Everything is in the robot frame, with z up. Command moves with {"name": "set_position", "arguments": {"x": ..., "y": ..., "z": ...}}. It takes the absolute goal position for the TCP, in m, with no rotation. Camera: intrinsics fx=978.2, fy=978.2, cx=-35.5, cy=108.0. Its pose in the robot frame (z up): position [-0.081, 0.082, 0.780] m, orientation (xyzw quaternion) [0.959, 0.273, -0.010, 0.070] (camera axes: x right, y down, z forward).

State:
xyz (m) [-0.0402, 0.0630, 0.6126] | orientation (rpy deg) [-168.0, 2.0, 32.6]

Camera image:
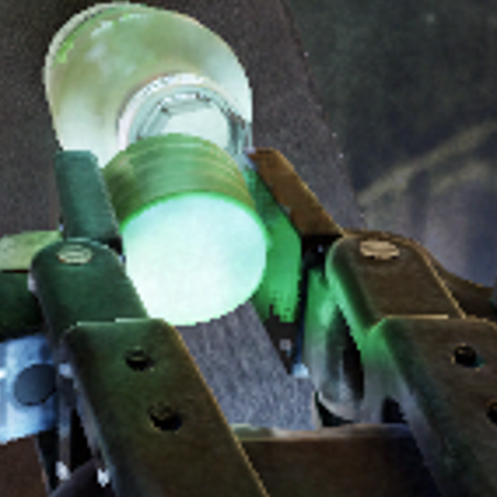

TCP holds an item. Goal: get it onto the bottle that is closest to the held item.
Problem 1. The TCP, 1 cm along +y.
{"name": "set_position", "arguments": {"x": -0.0402, "y": 0.0730, "z": 0.6126}}
